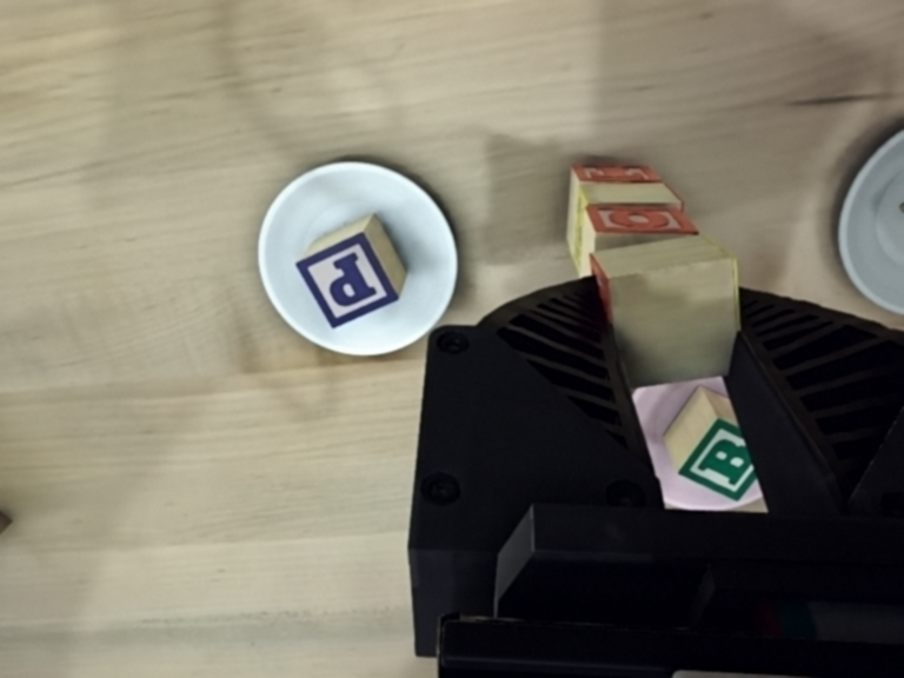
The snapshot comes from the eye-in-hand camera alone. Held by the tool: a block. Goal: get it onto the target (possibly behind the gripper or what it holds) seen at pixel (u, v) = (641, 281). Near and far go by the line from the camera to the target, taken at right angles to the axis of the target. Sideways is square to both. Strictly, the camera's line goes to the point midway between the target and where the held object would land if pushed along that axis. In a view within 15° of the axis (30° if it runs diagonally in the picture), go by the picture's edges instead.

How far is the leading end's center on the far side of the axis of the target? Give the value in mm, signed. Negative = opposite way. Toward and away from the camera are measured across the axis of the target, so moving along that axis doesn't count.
0
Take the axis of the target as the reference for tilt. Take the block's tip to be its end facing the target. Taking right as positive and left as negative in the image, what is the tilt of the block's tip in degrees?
-3°
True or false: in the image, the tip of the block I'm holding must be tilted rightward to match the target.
True
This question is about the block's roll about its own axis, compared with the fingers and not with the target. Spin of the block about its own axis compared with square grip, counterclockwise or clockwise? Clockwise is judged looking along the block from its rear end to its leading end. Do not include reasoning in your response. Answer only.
counterclockwise
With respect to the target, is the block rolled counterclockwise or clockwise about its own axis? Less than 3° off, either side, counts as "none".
counterclockwise
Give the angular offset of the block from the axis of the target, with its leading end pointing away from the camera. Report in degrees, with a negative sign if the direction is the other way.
4
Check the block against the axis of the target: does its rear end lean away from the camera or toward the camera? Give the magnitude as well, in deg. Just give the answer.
toward, 4°
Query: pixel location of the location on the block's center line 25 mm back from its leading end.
[671, 321]
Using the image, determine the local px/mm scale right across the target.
3.6
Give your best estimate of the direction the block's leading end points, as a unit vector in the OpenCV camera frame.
[0.04, -0.31, 0.95]
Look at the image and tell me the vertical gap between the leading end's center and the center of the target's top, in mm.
12 mm
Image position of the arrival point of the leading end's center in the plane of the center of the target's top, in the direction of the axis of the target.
[642, 281]
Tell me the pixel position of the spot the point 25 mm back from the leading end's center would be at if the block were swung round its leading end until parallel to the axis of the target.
[668, 329]
